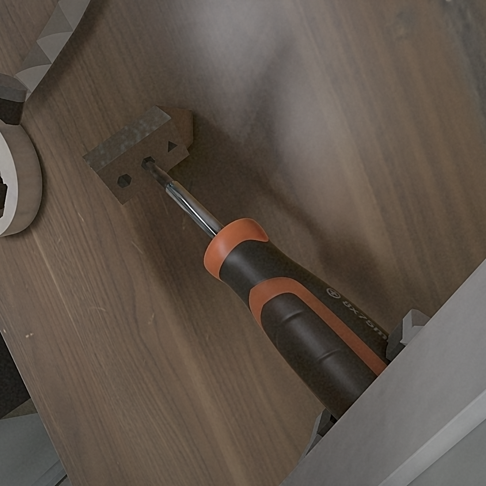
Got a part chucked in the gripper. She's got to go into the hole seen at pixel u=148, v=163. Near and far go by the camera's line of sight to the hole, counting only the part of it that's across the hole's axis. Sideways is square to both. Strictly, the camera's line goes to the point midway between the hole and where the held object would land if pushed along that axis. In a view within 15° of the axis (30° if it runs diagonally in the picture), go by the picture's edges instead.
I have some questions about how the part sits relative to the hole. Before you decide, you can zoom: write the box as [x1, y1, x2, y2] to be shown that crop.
[110, 110, 210, 210]
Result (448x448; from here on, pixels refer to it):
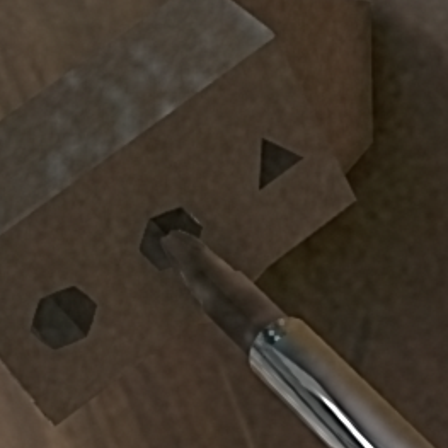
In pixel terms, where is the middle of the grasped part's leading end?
(168, 239)
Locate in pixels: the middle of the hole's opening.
(170, 239)
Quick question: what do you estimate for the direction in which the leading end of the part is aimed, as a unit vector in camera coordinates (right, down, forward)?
[-0.64, -0.61, 0.46]
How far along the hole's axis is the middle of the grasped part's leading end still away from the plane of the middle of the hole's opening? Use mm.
8 mm
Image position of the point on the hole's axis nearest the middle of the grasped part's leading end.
(200, 267)
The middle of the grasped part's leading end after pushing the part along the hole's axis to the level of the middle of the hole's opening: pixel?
(138, 210)
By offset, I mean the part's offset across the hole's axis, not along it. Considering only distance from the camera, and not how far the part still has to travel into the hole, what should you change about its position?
Move it farther from the camera
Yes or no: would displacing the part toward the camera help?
No
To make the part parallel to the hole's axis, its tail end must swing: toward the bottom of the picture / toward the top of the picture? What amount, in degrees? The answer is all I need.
0°
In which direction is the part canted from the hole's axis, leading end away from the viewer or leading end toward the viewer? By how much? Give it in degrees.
Toward, 6°
